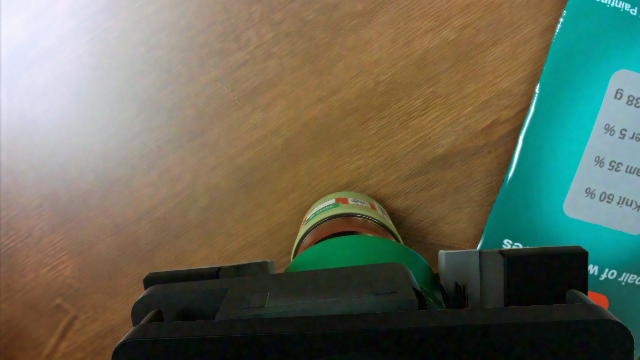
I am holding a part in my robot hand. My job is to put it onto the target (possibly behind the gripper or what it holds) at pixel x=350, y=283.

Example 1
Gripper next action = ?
Tilt the part's tail end 2° right and 20° toward the camera, pivoting on its leading end. Move the part 2.7 mm left and 10.6 mm away from the camera. Then push it straight on.

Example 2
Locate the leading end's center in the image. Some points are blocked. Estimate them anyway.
x=357, y=298

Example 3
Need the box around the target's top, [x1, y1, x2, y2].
[293, 227, 408, 335]

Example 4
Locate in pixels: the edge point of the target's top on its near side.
x=345, y=227

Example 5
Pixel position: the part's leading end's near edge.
x=351, y=234

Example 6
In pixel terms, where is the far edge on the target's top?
x=355, y=336

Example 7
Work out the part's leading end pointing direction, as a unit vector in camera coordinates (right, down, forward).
[0.04, -0.50, 0.87]

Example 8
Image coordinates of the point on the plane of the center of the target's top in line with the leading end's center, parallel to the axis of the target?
x=353, y=263
